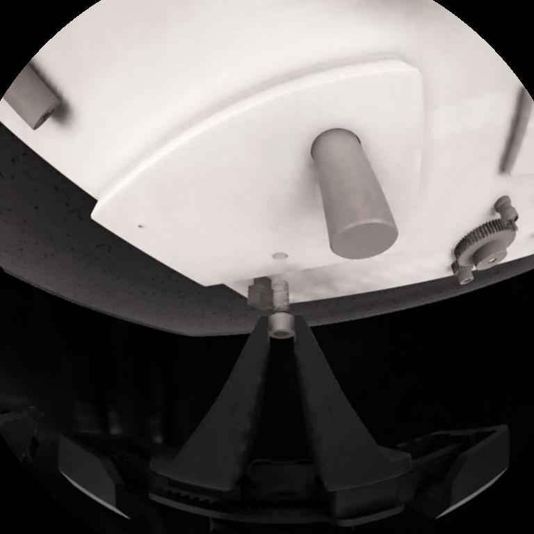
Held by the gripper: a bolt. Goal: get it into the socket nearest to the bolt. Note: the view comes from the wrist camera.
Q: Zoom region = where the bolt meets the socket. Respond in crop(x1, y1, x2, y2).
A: crop(230, 220, 350, 340)
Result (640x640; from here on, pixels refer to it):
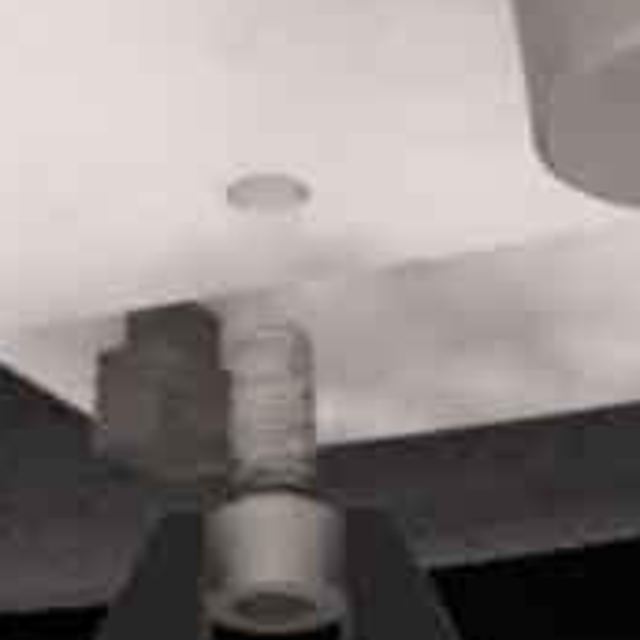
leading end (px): (271, 343)
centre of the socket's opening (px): (268, 196)
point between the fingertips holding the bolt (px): (289, 517)
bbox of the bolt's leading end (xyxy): [230, 319, 313, 366]
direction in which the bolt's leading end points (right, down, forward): [0.02, -0.77, 0.64]
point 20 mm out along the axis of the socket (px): (270, 370)
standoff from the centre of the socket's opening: 18.0 mm
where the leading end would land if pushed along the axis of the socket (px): (269, 186)
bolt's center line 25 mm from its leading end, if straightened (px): (273, 592)
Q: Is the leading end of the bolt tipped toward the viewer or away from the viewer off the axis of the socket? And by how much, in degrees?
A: away, 13.4 degrees
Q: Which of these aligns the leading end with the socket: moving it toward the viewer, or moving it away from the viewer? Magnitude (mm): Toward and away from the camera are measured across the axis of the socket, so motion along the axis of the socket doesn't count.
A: away, 2.2 mm
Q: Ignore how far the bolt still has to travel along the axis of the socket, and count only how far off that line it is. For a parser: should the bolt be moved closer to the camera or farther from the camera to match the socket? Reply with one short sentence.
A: It should be moved farther from the camera.
